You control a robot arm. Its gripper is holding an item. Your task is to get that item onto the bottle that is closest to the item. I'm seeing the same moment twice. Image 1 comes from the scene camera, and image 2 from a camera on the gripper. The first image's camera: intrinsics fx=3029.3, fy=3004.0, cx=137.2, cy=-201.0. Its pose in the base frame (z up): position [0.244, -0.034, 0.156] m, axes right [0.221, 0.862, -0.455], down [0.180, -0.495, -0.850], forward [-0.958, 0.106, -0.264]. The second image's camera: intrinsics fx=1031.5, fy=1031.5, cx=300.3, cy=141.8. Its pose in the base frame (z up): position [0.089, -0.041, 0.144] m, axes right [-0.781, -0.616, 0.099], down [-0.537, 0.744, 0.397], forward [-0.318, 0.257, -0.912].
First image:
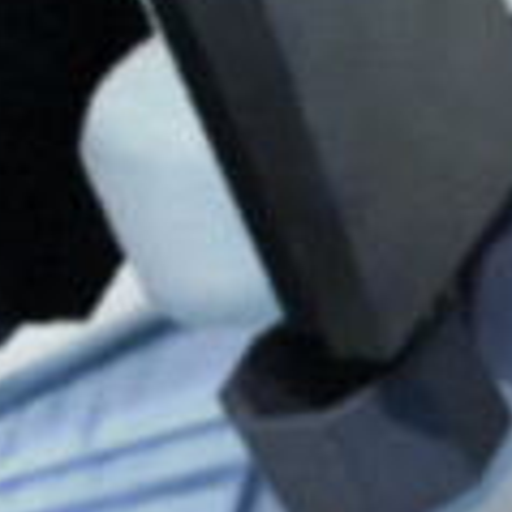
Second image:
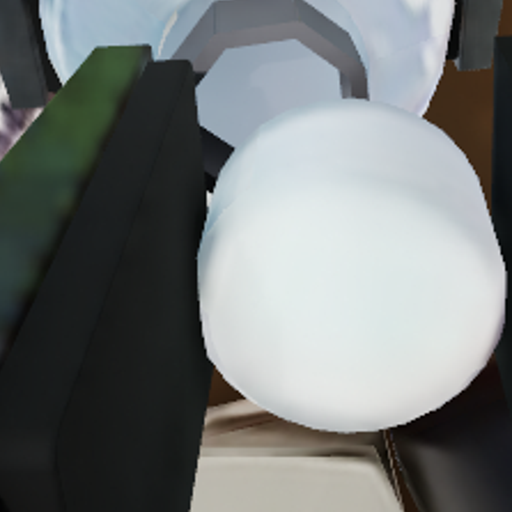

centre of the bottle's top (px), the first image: [334, 349]
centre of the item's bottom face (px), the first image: [292, 226]
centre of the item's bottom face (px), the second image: [347, 228]
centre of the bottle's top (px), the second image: [272, 123]
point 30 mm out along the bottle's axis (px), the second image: [313, 335]
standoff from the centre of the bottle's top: 5.1 mm
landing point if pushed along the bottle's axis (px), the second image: [338, 199]
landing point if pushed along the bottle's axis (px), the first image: [325, 287]
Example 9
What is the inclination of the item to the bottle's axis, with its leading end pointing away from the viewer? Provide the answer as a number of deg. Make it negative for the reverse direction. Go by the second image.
2
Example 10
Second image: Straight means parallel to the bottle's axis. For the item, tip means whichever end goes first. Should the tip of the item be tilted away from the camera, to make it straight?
No
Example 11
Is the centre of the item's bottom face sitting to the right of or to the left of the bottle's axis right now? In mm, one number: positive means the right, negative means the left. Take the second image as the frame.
3.8
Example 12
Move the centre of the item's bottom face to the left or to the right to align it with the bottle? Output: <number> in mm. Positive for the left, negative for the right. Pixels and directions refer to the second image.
3.8
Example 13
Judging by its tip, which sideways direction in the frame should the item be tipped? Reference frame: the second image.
Left
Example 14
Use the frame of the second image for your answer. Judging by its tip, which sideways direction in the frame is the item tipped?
Right
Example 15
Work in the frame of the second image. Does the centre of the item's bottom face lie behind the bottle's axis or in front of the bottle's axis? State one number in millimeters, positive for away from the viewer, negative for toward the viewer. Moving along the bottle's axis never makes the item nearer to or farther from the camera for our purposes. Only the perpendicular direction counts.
8.1
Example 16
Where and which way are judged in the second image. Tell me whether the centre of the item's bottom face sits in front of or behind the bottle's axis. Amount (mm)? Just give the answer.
8.1 mm behind
